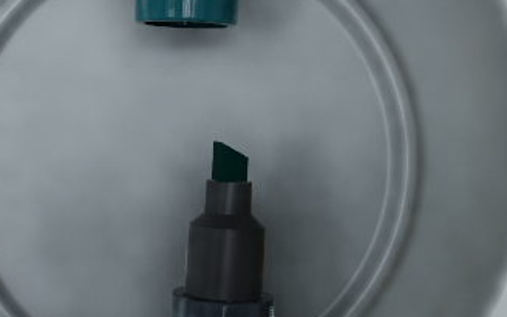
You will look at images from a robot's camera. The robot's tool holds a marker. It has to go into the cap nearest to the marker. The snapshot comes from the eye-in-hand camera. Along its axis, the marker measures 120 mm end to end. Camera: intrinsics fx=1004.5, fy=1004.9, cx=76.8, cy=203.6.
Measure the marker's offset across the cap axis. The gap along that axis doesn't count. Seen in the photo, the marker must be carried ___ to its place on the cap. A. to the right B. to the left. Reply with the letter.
B
